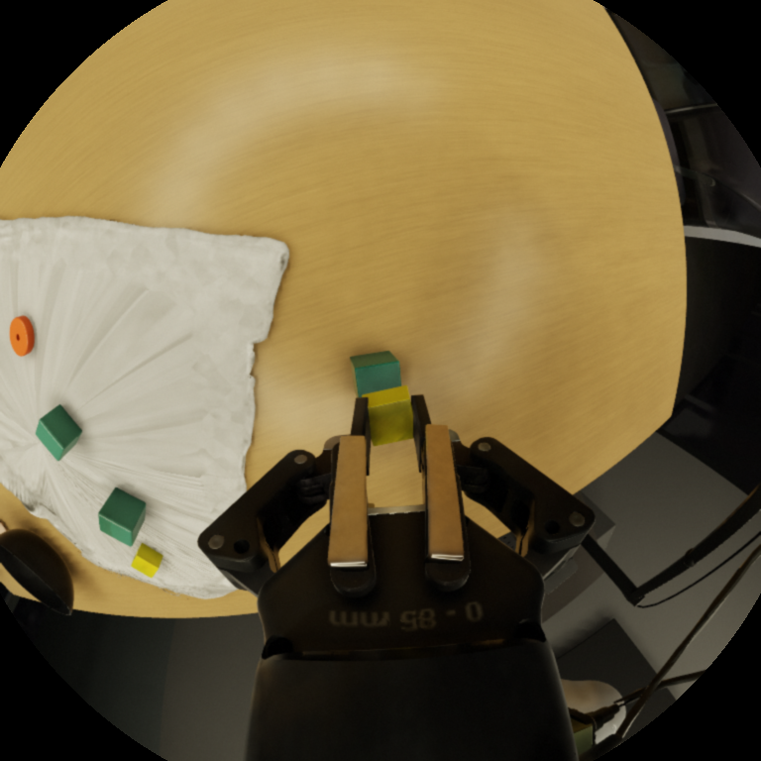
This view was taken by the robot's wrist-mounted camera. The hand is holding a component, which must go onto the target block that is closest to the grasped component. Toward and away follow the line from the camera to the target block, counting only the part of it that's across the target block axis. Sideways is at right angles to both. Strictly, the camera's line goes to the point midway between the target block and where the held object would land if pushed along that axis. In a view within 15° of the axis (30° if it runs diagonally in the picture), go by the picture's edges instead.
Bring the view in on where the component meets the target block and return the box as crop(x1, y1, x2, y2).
crop(330, 350, 460, 480)
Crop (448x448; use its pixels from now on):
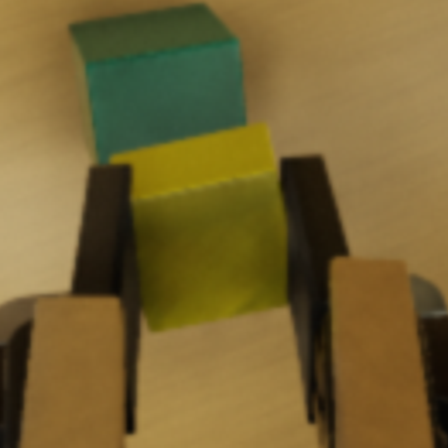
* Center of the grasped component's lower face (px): (205, 203)
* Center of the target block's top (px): (171, 120)
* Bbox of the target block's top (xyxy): [84, 37, 251, 200]
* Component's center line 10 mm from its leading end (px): (208, 238)
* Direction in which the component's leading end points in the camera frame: [-0.03, -0.47, 0.88]
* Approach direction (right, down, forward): [-0.21, -0.35, 0.91]
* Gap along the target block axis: 27 mm
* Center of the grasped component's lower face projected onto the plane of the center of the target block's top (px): (171, 142)
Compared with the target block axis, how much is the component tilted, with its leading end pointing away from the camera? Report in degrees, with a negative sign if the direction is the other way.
-2
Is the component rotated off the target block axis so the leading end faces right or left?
Right
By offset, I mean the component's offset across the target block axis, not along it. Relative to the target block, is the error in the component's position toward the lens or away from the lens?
Away from the lens
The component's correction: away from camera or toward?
Toward the camera.
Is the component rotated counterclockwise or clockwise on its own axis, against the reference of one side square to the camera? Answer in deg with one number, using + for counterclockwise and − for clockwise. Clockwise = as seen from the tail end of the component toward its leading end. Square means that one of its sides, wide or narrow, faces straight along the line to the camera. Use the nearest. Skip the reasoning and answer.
8
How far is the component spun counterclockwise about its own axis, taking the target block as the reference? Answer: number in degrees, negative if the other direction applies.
9
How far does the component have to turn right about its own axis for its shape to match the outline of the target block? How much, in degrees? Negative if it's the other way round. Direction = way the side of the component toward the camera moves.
9
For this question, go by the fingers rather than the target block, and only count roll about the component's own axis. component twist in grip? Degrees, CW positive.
-9°
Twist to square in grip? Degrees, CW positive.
+9°
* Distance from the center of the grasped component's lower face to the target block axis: 4 mm
